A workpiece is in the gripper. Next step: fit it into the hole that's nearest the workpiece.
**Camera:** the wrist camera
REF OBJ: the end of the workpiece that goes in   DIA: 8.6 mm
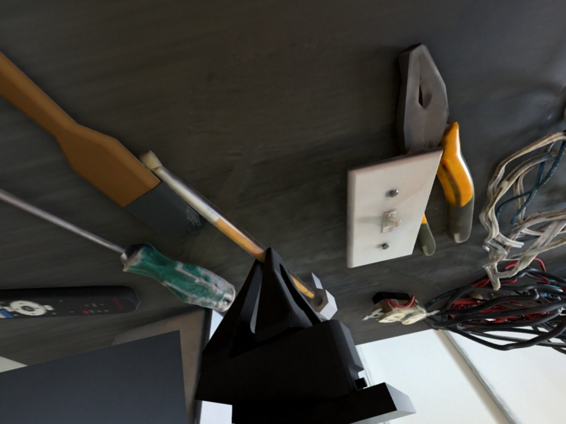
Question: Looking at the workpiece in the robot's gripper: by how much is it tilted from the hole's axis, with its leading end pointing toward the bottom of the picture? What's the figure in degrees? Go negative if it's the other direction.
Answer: -1
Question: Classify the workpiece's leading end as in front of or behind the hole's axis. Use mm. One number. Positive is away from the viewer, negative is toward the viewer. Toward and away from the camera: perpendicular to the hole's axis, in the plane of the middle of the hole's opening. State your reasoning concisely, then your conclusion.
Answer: Leading end at (312, 295), hole at (316, 299)
Gap along the axis ≈ 1.9 mm
Pushed straight in, it lands at (313, 296)
Its miss has a component of 4.7 px away from the viewer
Scale that way ≈ 0.79 px/mm
Offset = 4.7 / 0.79 = 5.9 mm
Answer: 5.9
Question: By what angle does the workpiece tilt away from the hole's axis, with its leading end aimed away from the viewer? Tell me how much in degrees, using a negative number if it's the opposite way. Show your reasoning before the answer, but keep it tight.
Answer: If it were straight, the workpiece would be seen about 36° from end-on
It's seen about 29° from end-on
Its rear end leans 36 - 29 = 7° toward the viewer, so its leading end points away from the viewer
Answer: 7
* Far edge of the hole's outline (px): (312, 295)
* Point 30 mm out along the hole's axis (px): (303, 287)
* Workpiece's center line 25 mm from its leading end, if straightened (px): (301, 285)
